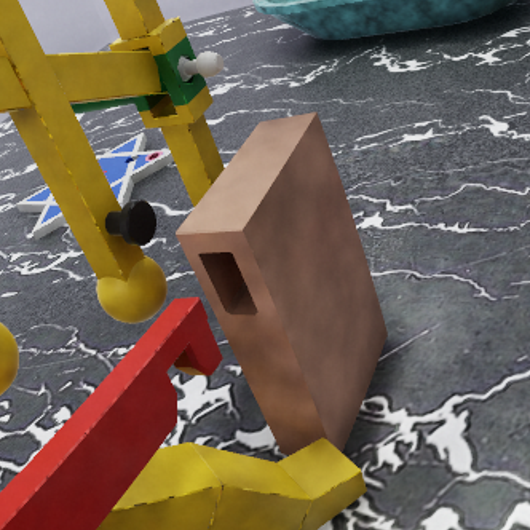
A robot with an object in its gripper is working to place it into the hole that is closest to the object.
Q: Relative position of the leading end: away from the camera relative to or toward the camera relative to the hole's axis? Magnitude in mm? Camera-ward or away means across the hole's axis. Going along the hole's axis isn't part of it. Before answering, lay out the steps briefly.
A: Leading end at (200, 328), hole at (229, 284)
Gap along the axis ≈ 16.0 mm
Pushed straight in, it lands at (235, 275)
Its miss has a component of 11.0 px toward the camera
Scale that way ≈ 3.07 px/mm
Offset = 11.0 / 3.07 = 3.6 mm
=> toward, 3.6 mm
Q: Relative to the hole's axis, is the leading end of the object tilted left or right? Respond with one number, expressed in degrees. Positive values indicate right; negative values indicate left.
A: 3
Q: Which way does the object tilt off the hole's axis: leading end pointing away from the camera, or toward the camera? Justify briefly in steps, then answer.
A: Leading end at (200, 328)
30 mm back along its center line: (115, 436)
If it were straight, that would be at (118, 449)
The difference has a component of 7.9 px toward the camera
At about 2.26 px/mm, that's 7.9 / 2.26 = 3.5 mm
Its back end leans asin(3.5 / 30) = 7° that way, so its leading end points away from the camera
=> away
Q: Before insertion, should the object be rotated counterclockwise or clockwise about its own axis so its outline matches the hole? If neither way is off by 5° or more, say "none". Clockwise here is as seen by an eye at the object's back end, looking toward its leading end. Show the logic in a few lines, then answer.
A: Across its leading end, its midline runs from (187, 297) to (213, 359)
Matched to the hole, that would run from (188, 297) to (212, 359)
So it's rolled about 2° counterclockwise
=> none
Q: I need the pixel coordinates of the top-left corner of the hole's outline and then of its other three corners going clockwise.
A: (197, 253), (231, 251), (259, 315), (227, 314)
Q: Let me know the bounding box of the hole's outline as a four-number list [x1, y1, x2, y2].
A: [197, 251, 259, 315]
